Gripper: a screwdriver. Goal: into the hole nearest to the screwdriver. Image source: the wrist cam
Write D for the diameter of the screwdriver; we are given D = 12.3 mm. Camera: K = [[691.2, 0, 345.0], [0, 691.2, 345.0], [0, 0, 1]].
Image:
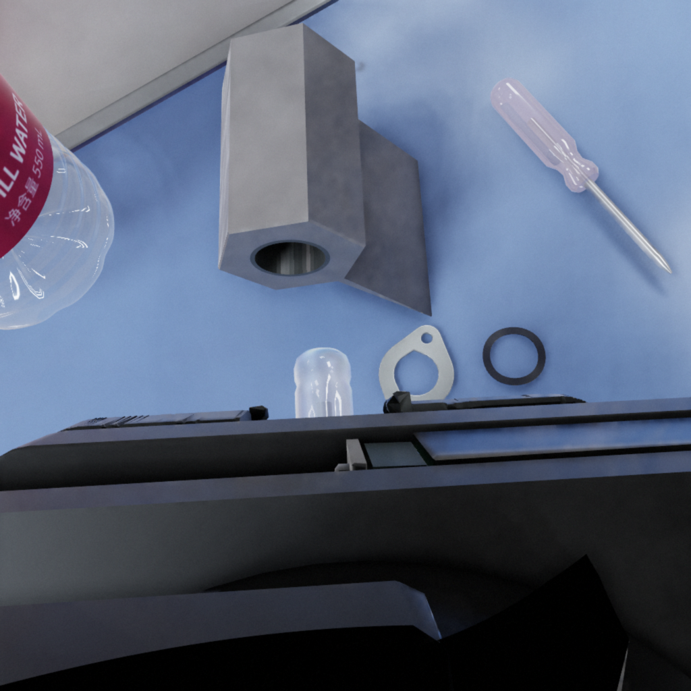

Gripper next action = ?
Shift the screwdriver 7 mm to the left and 7 mm away from the viewer. Then slide it straight in.
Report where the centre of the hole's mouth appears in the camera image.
(290, 259)
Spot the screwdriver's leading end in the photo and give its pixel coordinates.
(321, 350)
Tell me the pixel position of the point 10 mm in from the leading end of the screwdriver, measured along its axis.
(323, 394)
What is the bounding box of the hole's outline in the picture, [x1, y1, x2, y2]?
[254, 242, 325, 274]
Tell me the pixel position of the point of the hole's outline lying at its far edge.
(291, 274)
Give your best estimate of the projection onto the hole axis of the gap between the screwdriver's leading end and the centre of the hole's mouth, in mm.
26 mm
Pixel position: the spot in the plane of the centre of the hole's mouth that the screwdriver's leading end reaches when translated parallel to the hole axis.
(317, 244)
